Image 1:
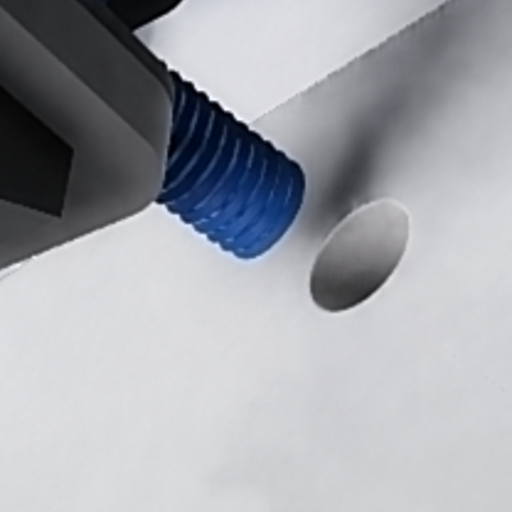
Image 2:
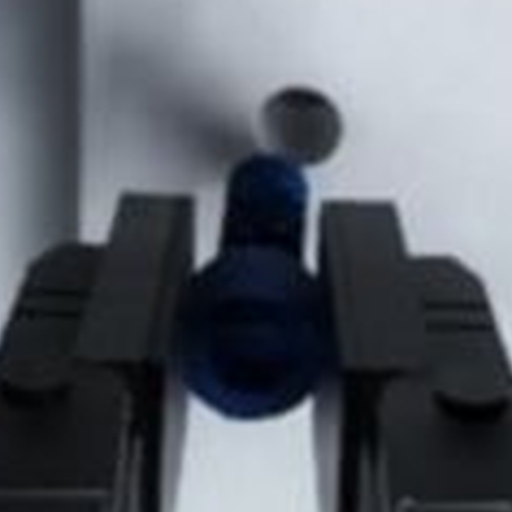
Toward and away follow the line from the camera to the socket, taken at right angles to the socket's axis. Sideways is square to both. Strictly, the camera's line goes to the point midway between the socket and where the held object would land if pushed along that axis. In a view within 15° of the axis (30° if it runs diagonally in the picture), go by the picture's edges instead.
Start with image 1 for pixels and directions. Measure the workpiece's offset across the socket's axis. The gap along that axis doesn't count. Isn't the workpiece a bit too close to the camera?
No
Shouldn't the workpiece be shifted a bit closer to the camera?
Yes
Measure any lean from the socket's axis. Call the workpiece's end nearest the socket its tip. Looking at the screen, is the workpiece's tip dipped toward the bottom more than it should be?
No
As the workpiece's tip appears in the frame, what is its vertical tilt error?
Tip tilted up
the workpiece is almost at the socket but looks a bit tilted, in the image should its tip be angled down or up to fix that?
its tip should be angled down.
